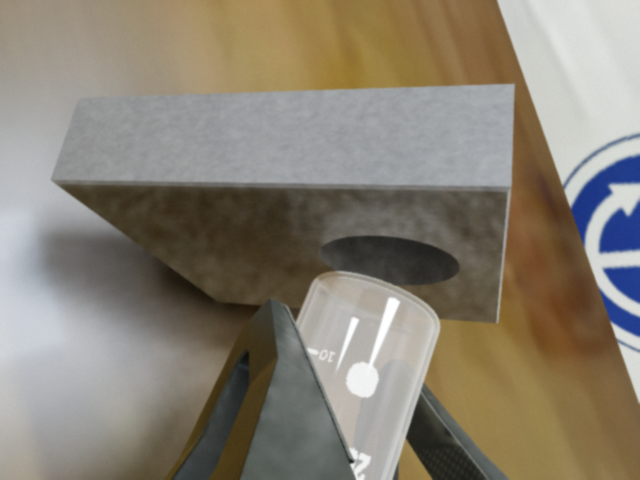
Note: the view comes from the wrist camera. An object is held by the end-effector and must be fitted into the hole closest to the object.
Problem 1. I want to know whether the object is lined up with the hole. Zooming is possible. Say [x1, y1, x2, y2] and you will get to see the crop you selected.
[210, 170, 510, 470]
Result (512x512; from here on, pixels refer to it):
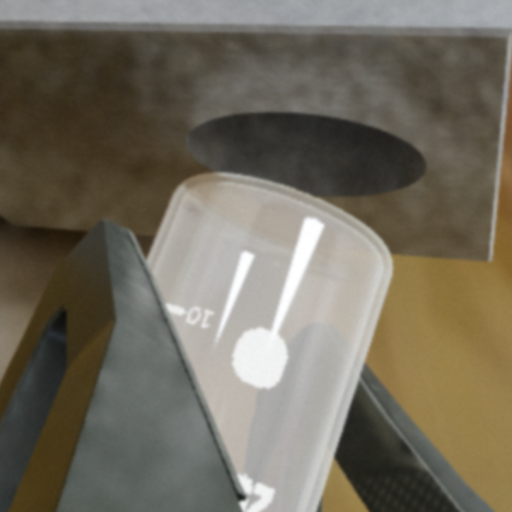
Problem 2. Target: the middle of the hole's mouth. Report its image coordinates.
(304, 158)
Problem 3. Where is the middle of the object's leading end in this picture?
(287, 215)
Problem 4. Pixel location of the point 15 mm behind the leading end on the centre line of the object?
(251, 315)
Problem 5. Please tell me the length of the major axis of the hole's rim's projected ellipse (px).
241
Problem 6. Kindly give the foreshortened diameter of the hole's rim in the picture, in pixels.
81
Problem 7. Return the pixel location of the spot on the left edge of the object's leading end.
(186, 179)
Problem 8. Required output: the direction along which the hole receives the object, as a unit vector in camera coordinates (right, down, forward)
[0.14, -0.92, 0.36]
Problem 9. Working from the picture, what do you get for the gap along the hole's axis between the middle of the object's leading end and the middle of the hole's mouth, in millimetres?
7.8
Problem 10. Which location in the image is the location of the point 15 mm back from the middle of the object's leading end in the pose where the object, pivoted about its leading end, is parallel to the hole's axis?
(275, 321)
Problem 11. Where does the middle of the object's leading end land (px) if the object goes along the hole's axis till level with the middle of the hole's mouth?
(293, 163)
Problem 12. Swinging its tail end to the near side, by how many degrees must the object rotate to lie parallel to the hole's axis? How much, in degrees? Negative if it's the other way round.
0
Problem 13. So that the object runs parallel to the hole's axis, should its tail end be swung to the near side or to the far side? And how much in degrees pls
0 deg
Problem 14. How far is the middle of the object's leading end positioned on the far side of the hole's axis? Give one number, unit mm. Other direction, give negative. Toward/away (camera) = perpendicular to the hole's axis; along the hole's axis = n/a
2.5
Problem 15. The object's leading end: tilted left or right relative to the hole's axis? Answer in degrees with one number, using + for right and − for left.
13
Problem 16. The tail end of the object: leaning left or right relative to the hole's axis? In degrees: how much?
13 deg left
